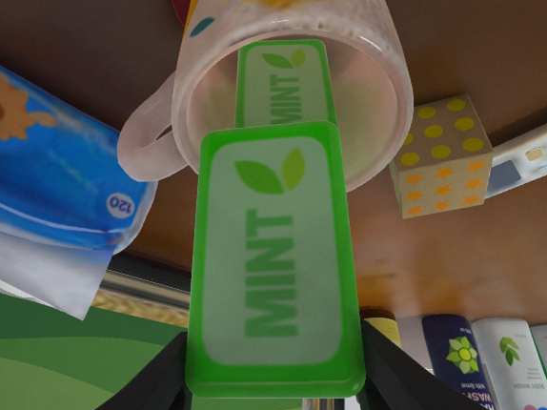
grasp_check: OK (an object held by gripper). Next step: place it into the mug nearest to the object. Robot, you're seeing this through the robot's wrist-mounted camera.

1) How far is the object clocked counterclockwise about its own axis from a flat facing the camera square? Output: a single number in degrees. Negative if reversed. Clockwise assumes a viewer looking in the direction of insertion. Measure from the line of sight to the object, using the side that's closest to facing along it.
6
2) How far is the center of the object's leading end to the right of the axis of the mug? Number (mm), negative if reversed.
-7.3
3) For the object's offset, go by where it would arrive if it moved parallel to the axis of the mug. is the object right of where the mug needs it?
no
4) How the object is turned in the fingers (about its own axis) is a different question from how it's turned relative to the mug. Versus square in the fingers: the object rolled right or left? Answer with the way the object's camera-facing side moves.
left
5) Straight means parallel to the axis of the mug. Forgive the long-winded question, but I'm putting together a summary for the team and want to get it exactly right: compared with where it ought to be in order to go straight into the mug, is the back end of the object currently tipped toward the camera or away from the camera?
Away
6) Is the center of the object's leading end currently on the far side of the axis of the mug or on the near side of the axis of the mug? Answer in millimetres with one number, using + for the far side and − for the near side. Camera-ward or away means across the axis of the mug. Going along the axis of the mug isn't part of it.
-8.8
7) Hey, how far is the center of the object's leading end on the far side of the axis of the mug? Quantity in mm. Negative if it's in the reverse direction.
-8.8
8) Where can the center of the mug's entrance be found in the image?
(290, 138)
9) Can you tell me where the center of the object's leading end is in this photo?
(271, 141)
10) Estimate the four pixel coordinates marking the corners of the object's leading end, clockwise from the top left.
(205, 128), (332, 115), (330, 152), (219, 162)
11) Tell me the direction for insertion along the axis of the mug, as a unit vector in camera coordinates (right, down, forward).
[0.00, -0.84, 0.55]
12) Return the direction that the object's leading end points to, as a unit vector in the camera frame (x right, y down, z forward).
[0.00, -0.92, 0.40]
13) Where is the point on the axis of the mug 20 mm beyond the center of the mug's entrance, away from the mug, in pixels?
(292, 176)
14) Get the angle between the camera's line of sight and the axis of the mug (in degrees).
44
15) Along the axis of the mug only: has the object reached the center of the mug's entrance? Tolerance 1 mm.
no
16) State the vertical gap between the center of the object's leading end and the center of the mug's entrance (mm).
10.3
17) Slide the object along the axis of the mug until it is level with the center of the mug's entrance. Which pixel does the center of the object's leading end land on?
(270, 121)
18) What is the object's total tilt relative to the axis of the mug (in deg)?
10
